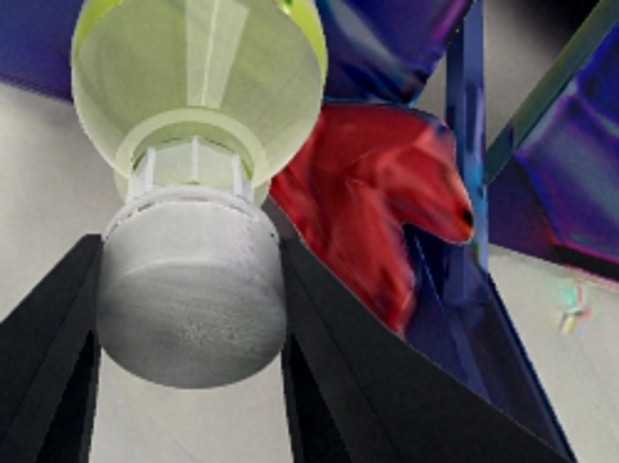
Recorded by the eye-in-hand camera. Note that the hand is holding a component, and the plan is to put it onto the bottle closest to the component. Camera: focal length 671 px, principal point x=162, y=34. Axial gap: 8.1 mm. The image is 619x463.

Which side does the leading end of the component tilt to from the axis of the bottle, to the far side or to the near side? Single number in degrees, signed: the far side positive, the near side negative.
0

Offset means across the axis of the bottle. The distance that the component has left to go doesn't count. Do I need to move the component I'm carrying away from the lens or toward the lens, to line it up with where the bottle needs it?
I need to move it away from the lens.

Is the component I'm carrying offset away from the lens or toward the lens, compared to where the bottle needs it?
It's offset toward the lens.

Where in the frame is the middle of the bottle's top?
x=190, y=226

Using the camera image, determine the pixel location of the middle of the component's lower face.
x=191, y=252

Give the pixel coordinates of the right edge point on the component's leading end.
x=280, y=255

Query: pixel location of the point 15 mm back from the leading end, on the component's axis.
x=190, y=326

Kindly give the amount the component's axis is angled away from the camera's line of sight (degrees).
47°

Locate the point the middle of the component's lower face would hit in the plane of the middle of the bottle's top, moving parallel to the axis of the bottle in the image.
x=191, y=219
